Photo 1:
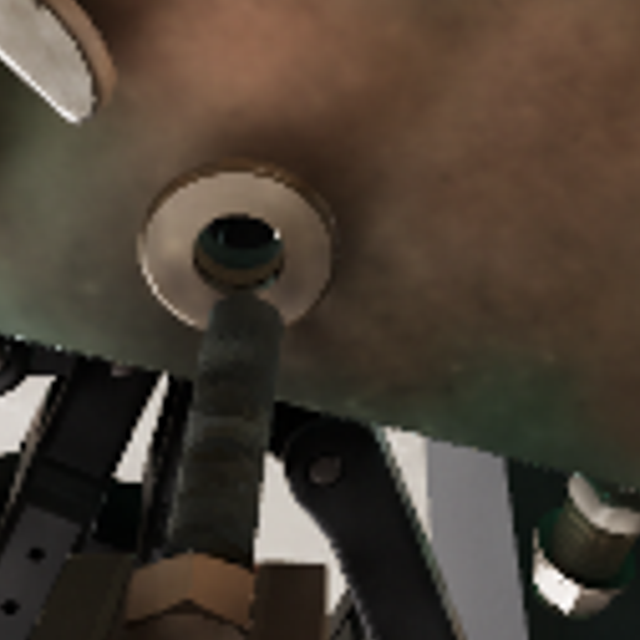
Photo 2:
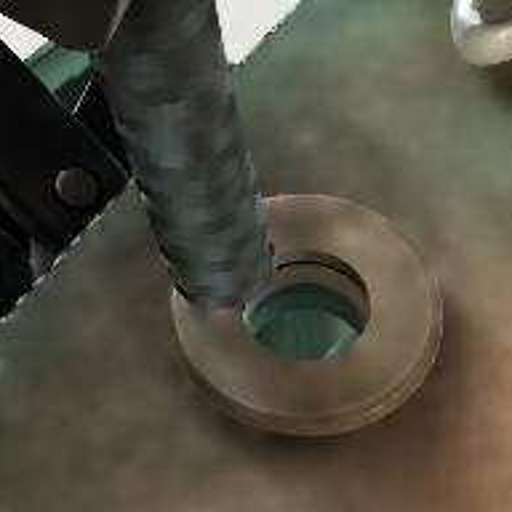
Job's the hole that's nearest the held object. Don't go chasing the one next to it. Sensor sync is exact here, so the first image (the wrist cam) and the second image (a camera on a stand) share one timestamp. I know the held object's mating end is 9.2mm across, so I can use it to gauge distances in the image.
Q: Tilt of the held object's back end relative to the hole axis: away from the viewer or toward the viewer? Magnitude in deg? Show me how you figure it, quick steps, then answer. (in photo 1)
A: If it were straight, the held object would be seen about 33° from end-on
It's seen about 43° from end-on
Its back end leans 43 - 33 = 10° away from the viewer, so its leading end points toward the viewer
Answer: away, 10°
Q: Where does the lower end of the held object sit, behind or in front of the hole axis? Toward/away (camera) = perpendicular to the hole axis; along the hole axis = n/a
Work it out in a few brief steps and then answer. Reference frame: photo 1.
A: Photo 1: leading end at (246, 318), hole at (238, 254)
Photo 2: leading end at (225, 271), hole at (306, 305)
Let g be the gap along the axis, d the offset away from photo 1's camera, and s the offset to the right in photo 1
s ≈ 1.9 mm
In photo 1 it looks 7.2 mm out along the axis: 0.52 g + 0.85 d - 0.01 s = 7.2
In photo 2 it looks -6.8 mm across the axis (right is positive): -0.89 d - 0.45 s = -6.8
Solving: g = 3.0 mm, d = 6.7 mm
Answer: behind
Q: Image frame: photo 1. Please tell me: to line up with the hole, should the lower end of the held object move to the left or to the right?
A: left
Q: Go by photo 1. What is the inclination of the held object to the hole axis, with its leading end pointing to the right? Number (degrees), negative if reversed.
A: 1
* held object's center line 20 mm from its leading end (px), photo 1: (225, 447)
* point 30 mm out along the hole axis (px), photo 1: (216, 411)
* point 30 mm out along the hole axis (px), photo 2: (305, 80)
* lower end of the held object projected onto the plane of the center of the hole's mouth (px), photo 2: (227, 289)
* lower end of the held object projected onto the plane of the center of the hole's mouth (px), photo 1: (247, 304)
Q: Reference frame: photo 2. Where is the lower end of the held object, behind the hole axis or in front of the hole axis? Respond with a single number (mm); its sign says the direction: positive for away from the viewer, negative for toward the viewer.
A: 1.7
